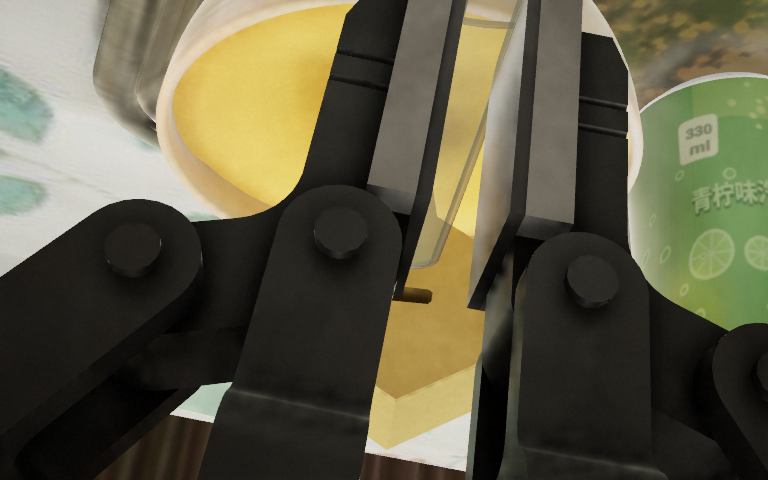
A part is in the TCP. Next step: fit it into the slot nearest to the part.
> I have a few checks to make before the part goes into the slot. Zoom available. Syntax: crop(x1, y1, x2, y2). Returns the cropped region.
crop(340, 240, 450, 350)
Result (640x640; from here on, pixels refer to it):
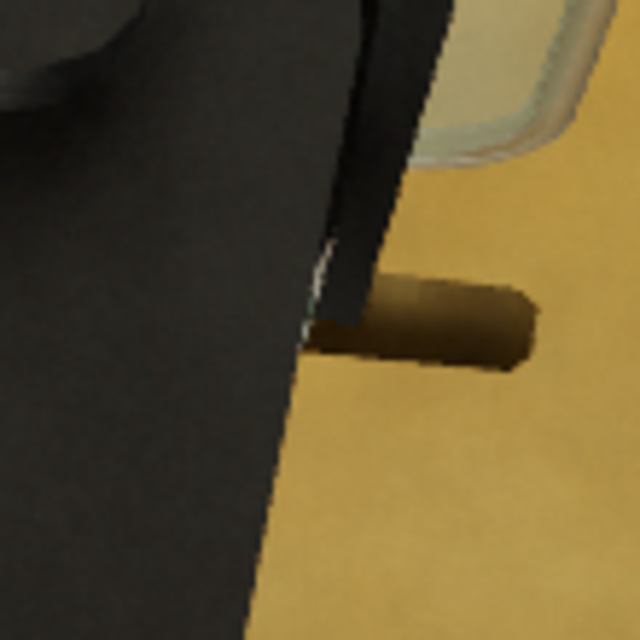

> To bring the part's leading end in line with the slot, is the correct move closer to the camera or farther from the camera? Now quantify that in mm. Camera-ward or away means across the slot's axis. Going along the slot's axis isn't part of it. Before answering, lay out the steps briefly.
Leading end at (393, 157), slot at (373, 315)
Gap along the axis ≈ 15.6 mm
Pushed straight in, it lands at (362, 354)
Its miss has a component of 40.2 px closer to the camera
Scale that way ≈ 24.54 px/mm
Offset = 40.2 / 24.54 = 1.6 mm
Final answer: Farther, 1.6 mm

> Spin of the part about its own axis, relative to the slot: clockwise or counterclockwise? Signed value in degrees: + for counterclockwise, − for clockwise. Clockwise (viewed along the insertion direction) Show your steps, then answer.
Across its leading end, its midline runs from (279, 149) to (506, 165)
Matched to the slot, that would run from (280, 142) to (506, 171)
So it's rolled about 4° counterclockwise
Final answer: 4

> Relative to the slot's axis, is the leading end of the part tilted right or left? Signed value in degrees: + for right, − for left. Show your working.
Leading end at (393, 157)
10 mm back along its center line: (436, 23)
If it were straight, that would be at (415, 14)
The difference has a component of 21.9 px right
At about 30.92 px/mm, that's 21.9 / 30.92 = 0.7 mm
Its tail end leans asin(0.7 / 10) = 4° that way, so its leading end points left
Final answer: -4

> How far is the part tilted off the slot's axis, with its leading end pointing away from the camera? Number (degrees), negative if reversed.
1
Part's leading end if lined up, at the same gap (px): (404, 116)
